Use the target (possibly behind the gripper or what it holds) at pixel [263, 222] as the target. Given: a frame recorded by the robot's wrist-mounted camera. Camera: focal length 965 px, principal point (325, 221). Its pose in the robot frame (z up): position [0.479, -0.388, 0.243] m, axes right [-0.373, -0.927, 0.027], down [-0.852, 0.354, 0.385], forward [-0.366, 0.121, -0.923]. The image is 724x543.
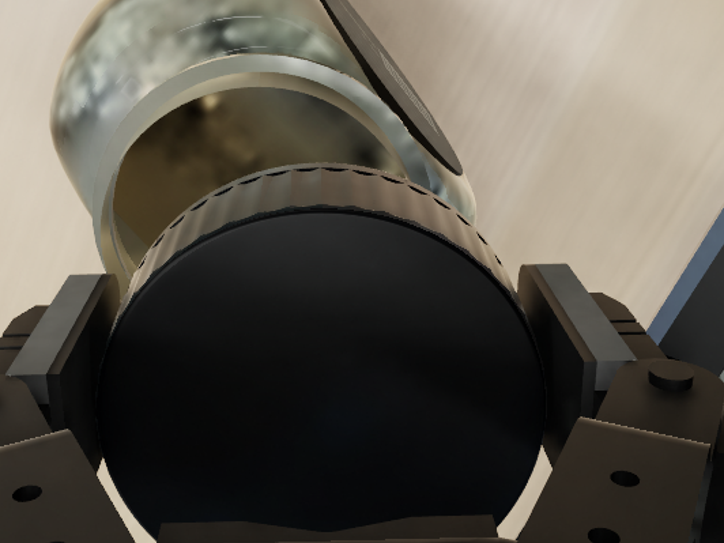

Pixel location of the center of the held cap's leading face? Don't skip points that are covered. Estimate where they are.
(320, 356)
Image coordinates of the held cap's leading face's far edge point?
(316, 526)
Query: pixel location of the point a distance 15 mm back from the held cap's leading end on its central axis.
(322, 403)
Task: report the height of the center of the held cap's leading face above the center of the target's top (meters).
0.0298 m
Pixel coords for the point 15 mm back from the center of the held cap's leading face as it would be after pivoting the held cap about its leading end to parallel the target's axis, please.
(323, 409)
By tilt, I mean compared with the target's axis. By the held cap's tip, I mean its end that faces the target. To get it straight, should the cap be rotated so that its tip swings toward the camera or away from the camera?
Toward the camera
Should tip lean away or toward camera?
toward
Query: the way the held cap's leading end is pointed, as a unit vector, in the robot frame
[-0.06, 0.02, -1.00]
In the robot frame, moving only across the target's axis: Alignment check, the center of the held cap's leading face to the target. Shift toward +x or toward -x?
+x
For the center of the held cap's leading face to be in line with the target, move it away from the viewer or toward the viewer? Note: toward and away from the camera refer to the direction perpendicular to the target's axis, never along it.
toward
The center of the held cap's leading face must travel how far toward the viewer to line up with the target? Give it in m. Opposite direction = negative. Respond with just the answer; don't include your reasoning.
0.0104
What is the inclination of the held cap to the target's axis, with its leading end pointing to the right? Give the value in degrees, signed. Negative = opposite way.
0
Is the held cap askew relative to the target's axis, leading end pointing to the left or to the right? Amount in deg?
0 degrees
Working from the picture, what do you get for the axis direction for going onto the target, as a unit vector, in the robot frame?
[0.00, 0.00, -1.00]
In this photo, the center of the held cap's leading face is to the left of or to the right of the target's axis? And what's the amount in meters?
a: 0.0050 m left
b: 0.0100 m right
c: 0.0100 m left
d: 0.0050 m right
b
